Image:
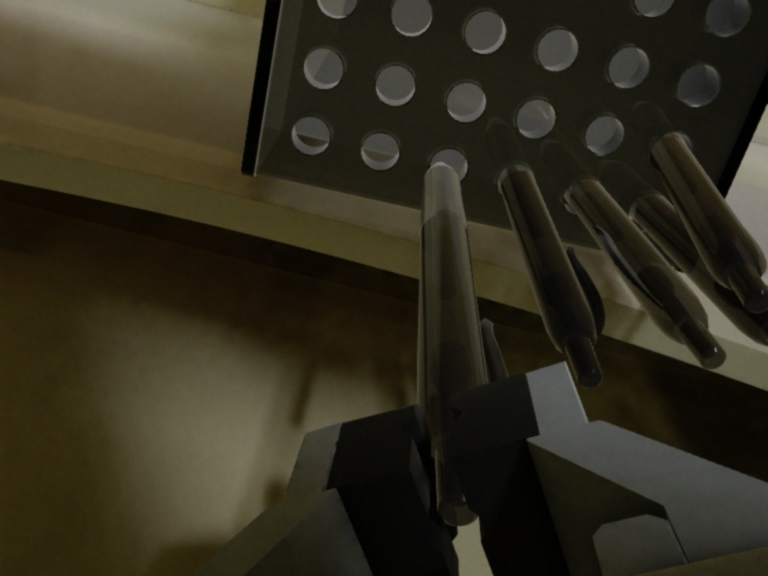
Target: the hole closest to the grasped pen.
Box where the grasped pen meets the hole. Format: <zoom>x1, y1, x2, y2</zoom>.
<zoom>390, 120, 500, 230</zoom>
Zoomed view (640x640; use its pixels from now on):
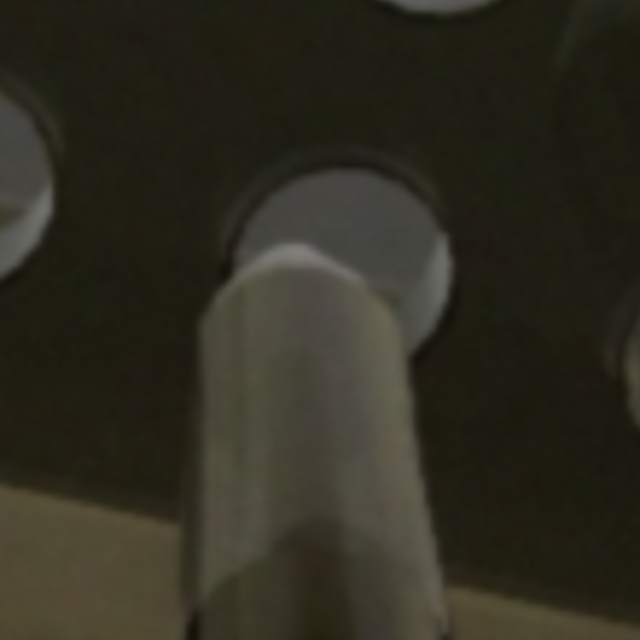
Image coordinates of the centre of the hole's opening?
(341,277)
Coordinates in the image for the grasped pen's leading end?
(291,275)
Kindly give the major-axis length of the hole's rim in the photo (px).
221 px
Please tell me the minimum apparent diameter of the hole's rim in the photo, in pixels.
208 px
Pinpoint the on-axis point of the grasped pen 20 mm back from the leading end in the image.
(298,398)
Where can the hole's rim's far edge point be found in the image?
(357,381)
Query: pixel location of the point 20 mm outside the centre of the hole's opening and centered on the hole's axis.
(364,406)
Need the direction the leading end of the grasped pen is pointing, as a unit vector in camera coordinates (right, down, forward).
[0.05, -0.43, 0.90]
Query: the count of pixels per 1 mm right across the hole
20.1
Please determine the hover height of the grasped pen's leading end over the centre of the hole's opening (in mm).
2.0 mm
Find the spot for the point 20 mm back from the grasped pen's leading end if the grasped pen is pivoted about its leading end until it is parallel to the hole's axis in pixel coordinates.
(310,405)
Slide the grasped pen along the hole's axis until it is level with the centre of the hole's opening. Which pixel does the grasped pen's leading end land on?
(289,264)
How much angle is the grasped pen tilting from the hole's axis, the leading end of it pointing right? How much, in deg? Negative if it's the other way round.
1
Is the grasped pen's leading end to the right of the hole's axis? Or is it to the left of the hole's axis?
Left
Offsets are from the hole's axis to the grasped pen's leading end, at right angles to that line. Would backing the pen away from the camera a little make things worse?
No
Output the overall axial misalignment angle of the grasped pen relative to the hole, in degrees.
2 degrees
